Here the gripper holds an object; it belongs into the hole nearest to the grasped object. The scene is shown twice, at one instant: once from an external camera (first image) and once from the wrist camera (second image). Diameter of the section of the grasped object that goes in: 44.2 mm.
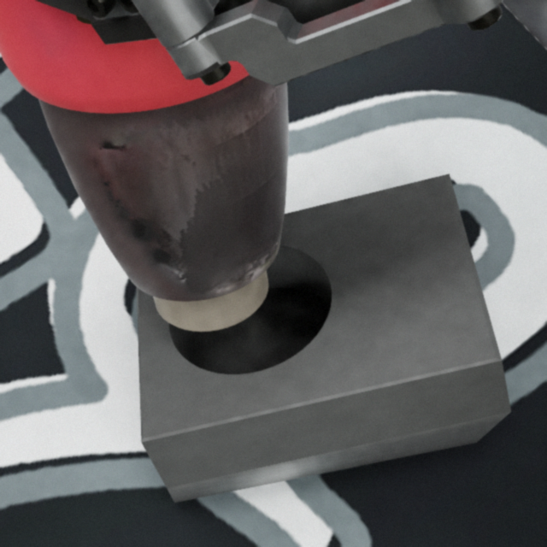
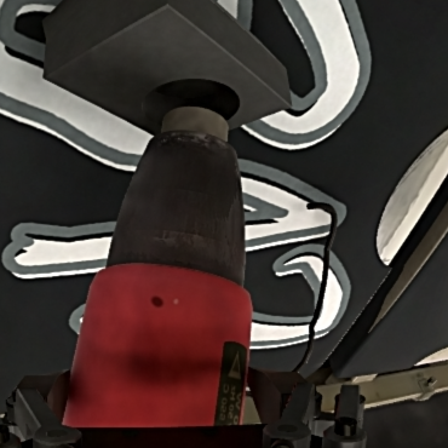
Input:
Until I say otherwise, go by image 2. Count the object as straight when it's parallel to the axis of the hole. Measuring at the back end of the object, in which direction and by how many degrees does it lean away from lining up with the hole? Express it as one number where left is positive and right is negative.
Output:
+10°

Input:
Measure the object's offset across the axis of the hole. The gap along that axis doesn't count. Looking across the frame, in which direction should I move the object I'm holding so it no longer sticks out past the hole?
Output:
To the left.

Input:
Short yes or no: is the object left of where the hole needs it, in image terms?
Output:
No

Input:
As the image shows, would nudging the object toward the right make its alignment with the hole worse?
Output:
Yes

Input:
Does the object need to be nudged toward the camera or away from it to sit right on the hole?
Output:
Toward it

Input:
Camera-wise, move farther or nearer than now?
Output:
Nearer
